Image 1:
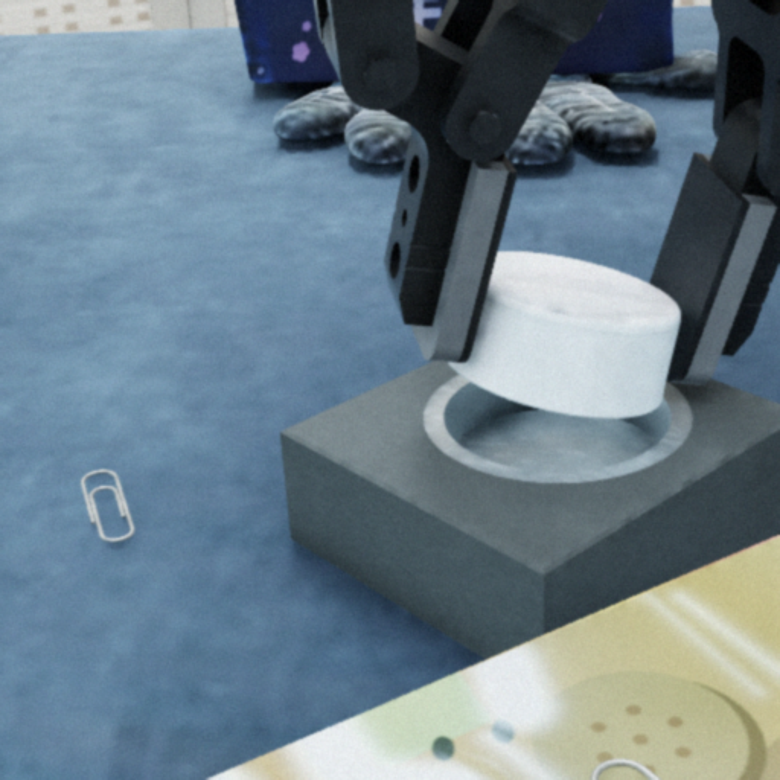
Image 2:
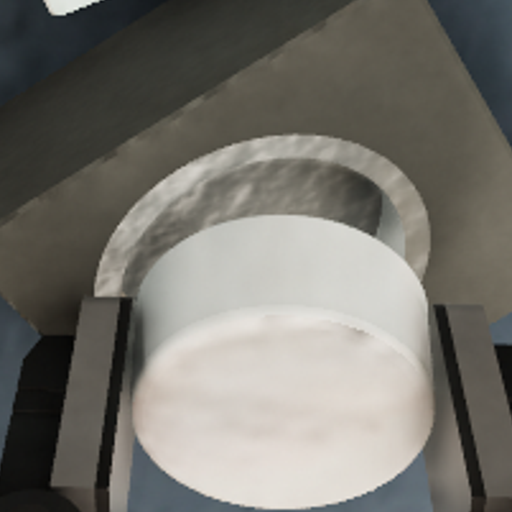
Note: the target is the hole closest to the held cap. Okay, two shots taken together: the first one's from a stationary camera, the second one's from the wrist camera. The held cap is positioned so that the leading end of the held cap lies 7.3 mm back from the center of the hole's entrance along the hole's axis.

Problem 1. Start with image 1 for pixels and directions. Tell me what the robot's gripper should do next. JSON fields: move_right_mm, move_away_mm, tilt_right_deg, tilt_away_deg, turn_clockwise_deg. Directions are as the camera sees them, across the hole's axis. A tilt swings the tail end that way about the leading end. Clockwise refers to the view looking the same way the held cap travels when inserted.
{"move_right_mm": 0.8, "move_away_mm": -1.6, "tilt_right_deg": -13, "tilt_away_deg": -8, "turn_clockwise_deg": 0}
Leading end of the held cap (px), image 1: (552, 373)
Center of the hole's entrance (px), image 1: (556, 413)
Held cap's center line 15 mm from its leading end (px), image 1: (570, 296)
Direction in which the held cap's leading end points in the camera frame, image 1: [-0.18, 0.92, 0.35]
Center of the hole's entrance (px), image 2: (265, 276)
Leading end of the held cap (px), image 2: (280, 320)
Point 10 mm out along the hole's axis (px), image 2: (284, 324)
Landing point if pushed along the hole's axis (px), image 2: (266, 285)
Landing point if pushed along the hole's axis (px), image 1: (552, 409)
